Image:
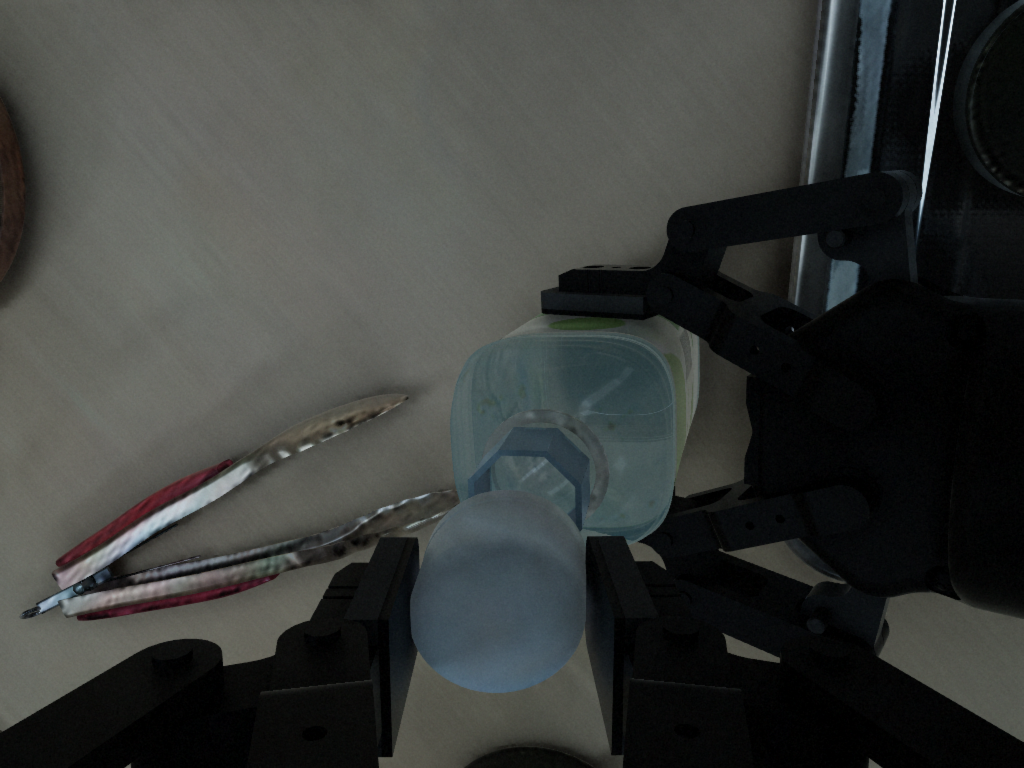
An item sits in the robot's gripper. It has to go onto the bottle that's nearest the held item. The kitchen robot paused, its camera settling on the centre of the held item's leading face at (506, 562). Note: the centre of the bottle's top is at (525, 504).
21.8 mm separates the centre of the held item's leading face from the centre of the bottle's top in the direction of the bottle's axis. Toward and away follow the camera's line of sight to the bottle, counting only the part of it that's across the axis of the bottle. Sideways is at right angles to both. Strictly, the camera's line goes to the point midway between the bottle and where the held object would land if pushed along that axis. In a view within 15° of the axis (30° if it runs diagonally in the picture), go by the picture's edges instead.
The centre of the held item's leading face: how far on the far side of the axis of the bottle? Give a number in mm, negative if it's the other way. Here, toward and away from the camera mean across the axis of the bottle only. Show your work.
Leading end at (506, 562), bottle at (525, 504)
Gap along the axis ≈ 21.8 mm
Pushed straight on, it lands at (525, 518)
Its miss has a component of 12.2 px farther from the camera
Scale that way ≈ 4.07 px/mm
Offset = 12.2 / 4.07 = 3.0 mm
Answer: 3.0

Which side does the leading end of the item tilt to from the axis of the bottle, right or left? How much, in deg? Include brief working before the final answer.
Leading end at (506, 562)
20 mm back along its center line: (506, 620)
If it were straight, that would be at (483, 615)
The difference has a component of 23.6 px right
At about 5.74 px/mm, that's 23.6 / 5.74 = 4.1 mm
Its tail end leans asin(4.1 / 20) = 12° that way, so its leading end points left
Answer: 12° left

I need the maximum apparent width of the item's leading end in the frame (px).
161

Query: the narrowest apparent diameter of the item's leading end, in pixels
143

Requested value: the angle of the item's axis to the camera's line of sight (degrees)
30

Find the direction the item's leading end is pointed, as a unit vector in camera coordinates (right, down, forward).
[-0.01, -0.30, 0.96]

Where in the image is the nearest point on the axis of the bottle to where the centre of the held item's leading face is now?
(505, 547)
